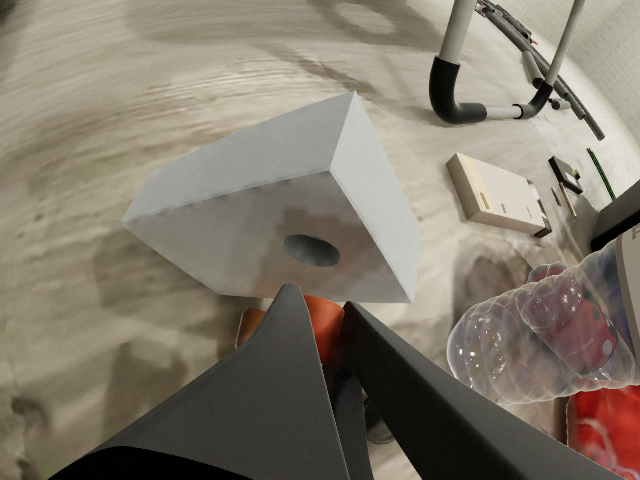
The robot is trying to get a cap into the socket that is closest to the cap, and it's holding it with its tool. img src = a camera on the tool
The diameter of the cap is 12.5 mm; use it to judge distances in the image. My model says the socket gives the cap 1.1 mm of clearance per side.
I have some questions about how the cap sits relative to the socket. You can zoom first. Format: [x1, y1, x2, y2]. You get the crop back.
[240, 170, 410, 340]
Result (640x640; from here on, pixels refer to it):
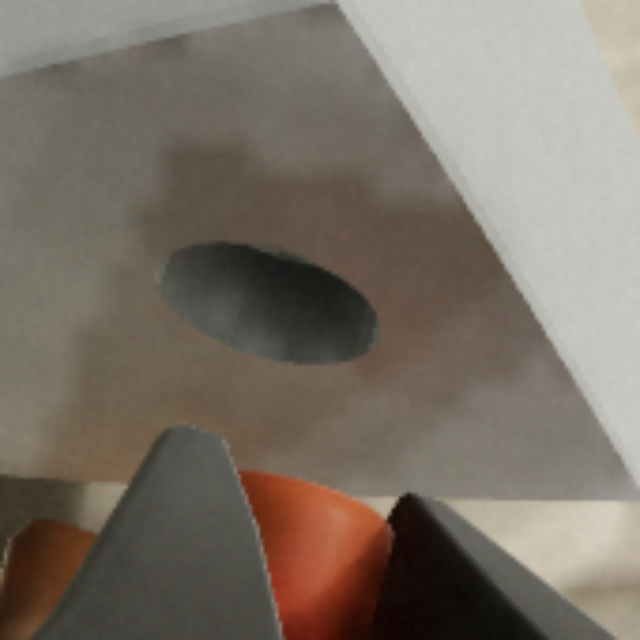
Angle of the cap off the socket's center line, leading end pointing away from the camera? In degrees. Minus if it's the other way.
-5
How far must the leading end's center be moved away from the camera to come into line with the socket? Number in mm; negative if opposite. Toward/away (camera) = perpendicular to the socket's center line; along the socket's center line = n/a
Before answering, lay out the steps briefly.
Leading end at x=297, y=500, socket at x=267, y=308
Gap along the axis ≈ 11.2 mm
Pushed straight in, it lands at x=339, y=342
Its miss has a component of 13.5 px farther from the camera
Scale that way ≈ 7.02 px/mm
Offset = 13.5 / 7.02 = 1.9 mm
Answer: -1.9
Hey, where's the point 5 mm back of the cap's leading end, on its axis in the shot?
x=276, y=577
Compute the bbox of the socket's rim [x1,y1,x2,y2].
[155, 242, 381, 364]
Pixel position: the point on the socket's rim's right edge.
x=379, y=339
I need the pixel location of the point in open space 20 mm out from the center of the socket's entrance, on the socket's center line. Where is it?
x=178, y=605
